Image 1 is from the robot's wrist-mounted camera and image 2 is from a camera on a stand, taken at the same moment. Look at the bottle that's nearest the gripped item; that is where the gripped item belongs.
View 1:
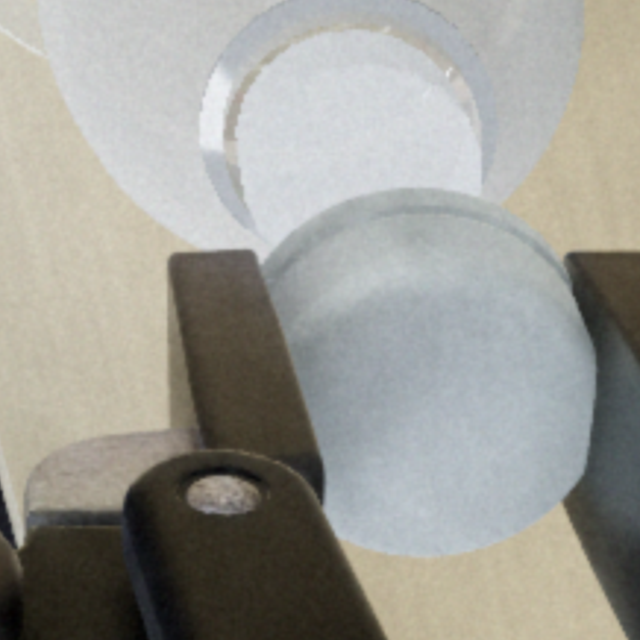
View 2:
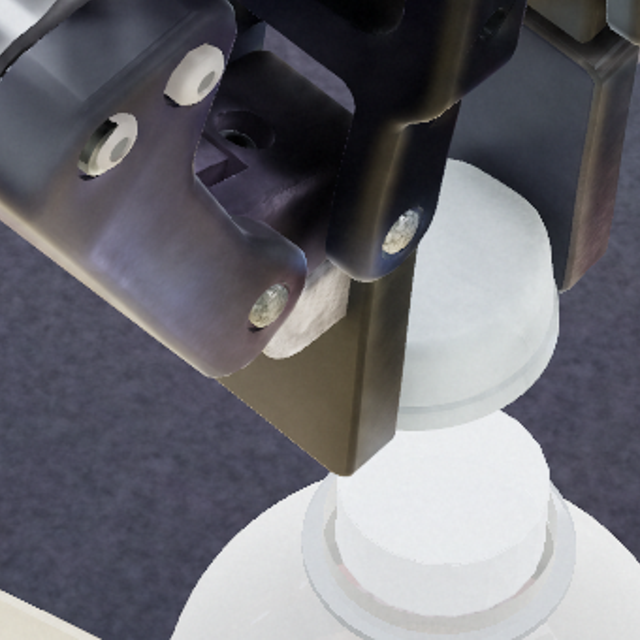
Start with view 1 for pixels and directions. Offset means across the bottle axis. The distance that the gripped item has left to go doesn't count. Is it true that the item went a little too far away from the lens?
Yes
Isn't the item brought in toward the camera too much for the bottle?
No
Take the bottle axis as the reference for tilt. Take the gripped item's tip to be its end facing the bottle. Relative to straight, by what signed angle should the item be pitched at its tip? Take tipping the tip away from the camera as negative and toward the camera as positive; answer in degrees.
-5°
